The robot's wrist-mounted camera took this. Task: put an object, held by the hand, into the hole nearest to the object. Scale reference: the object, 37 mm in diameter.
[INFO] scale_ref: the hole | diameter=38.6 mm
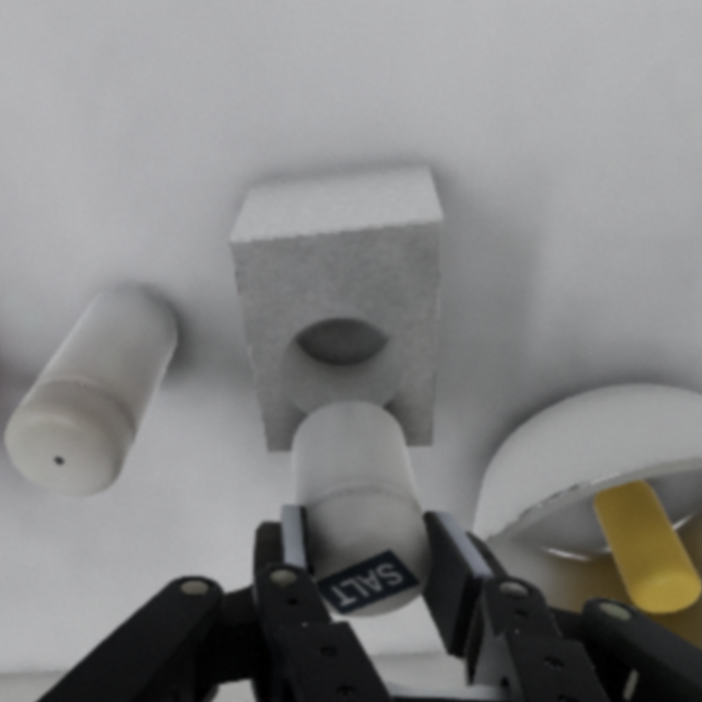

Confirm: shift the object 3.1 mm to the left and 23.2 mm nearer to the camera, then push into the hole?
Not yet. Tilt the object's rear end 5 deg to the left, pivoting on its leading end. Then make that move, and push it straight in.
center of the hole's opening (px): (339, 373)
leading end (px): (347, 442)
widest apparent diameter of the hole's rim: 122 px
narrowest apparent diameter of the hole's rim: 104 px
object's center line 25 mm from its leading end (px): (353, 493)
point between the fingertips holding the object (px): (358, 543)
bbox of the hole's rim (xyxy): [279, 317, 401, 421]
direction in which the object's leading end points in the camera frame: [0.02, -0.67, 0.74]
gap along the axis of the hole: 6.2 mm
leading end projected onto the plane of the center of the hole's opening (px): (347, 431)
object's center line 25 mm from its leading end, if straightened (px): (346, 493)
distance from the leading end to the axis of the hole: 23.4 mm
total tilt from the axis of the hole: 5 deg
